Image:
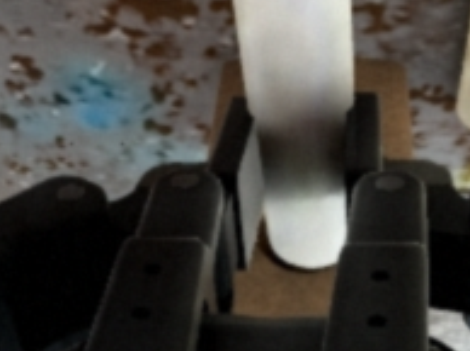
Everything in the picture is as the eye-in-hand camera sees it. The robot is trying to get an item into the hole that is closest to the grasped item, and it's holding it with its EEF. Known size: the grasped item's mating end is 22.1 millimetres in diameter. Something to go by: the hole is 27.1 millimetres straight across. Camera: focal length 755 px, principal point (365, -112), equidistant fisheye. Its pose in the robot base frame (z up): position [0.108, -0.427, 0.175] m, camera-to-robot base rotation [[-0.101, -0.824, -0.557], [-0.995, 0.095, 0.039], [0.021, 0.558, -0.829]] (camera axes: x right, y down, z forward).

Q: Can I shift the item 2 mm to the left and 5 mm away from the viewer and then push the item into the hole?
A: Not yet. Tilt the item's tail end 21° toward the viewer, pivoting on its leading end. Then make that move, and push it straight in.
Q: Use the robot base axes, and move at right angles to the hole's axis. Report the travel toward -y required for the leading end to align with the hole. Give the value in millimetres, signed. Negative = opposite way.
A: -2
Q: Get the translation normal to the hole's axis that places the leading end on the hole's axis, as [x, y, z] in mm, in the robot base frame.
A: [1.4, 2.3, -5.0]
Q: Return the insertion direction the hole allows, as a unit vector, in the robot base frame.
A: [-0.97, 0.13, -0.22]
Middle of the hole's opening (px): (305, 223)
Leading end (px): (313, 233)
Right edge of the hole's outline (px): (357, 219)
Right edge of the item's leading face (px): (358, 229)
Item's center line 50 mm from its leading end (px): (299, 83)
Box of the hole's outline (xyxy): [253, 176, 357, 272]
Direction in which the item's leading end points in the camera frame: [0.02, 0.90, 0.43]
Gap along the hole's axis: 8 mm
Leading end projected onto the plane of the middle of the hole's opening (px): (314, 242)
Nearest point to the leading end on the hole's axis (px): (304, 214)
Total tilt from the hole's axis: 21°
